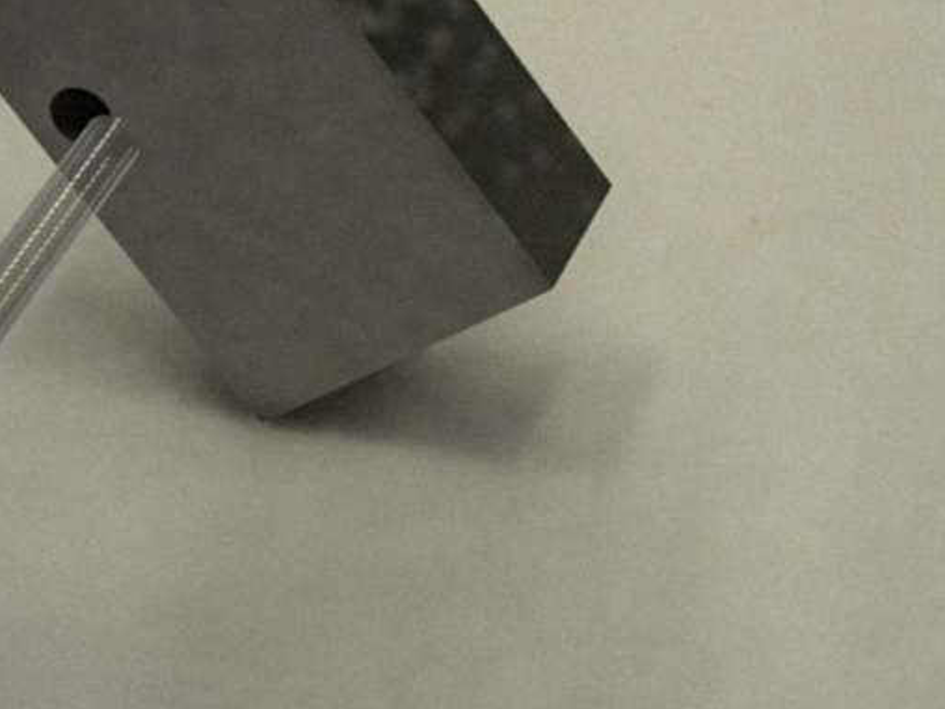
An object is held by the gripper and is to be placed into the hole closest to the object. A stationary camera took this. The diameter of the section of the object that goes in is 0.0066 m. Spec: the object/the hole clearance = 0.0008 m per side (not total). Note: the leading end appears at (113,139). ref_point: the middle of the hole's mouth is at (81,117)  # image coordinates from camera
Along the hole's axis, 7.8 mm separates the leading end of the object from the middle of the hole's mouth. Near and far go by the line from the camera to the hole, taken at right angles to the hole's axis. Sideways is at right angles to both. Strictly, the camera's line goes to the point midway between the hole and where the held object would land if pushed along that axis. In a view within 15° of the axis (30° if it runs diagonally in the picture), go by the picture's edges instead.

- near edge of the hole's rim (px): (98,96)
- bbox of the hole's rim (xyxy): [49, 87, 114, 146]
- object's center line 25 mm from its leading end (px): (26,258)
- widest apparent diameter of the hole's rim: 70 px
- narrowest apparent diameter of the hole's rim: 52 px
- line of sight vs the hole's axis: 41 degrees
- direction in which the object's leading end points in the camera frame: [0.27, -0.55, 0.79]
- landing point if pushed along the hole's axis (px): (139,105)
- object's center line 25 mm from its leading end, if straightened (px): (23,256)
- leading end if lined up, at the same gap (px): (54,151)

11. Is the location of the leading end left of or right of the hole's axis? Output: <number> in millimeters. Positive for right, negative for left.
4.5

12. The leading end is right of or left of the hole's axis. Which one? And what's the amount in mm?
right, 4.5 mm

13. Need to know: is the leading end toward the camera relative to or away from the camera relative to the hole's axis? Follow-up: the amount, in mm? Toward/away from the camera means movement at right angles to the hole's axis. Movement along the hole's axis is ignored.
toward, 6.9 mm

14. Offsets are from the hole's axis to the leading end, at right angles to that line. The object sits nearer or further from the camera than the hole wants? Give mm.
Nearer, 6.9 mm.
